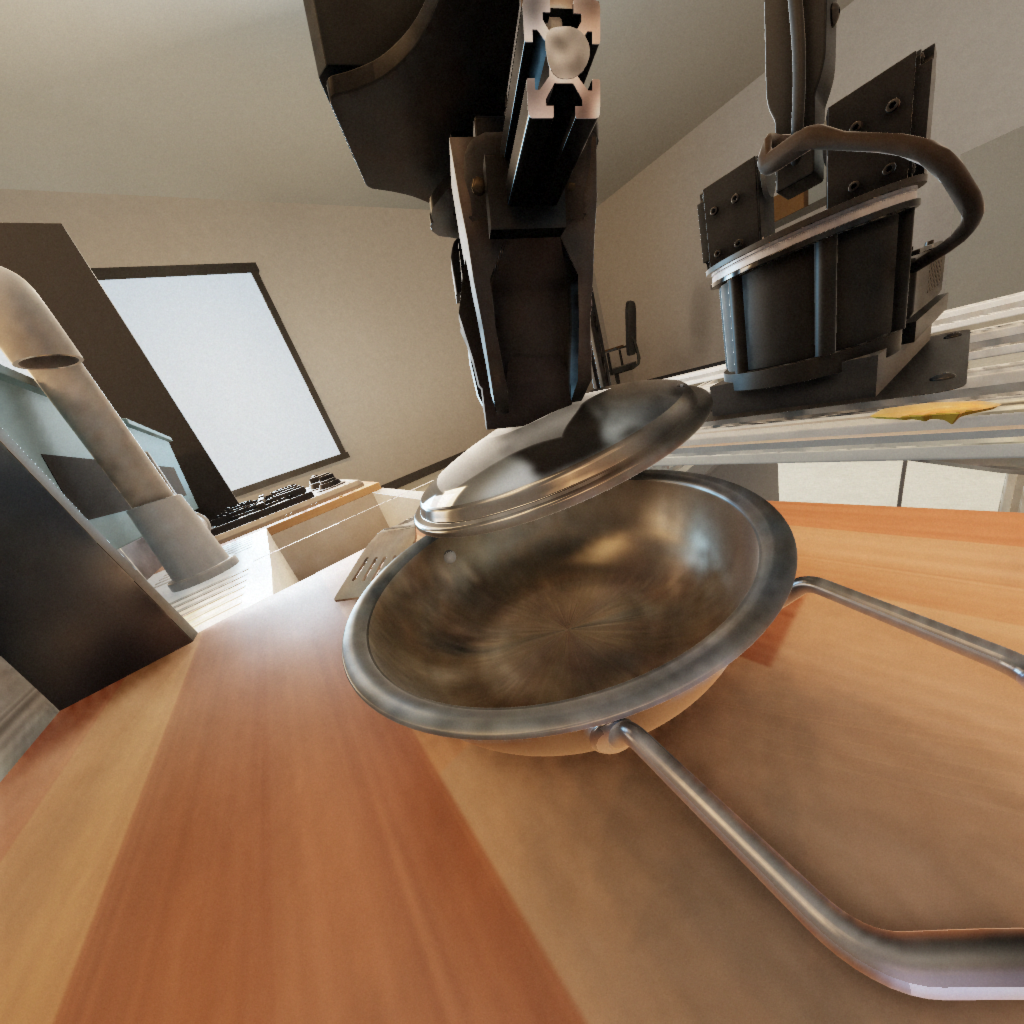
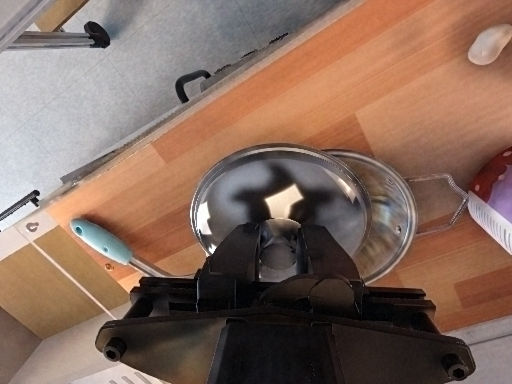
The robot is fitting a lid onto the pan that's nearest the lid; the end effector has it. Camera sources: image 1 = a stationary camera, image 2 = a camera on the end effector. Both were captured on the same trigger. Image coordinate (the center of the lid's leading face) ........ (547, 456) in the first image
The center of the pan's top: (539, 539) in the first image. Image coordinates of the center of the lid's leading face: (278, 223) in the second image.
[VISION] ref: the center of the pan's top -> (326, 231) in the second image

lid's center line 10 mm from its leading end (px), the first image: (535, 426)
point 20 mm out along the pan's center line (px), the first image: (516, 464)
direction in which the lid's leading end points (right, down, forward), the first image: [0.41, 0.84, 0.34]
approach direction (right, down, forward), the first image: [0.30, 0.90, 0.33]
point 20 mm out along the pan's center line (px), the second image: (331, 253)
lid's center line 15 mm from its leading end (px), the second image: (278, 244)
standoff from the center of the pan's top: 14 mm
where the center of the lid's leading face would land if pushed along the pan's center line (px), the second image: (279, 209)
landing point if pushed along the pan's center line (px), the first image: (558, 495)
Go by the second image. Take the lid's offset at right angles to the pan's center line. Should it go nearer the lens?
No
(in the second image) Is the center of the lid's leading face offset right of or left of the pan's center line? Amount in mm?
25 mm left
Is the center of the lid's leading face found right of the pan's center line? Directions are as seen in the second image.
no
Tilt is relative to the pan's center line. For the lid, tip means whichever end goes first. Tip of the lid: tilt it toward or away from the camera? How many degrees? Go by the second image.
Away, 7°
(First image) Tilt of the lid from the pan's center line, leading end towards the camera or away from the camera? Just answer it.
away
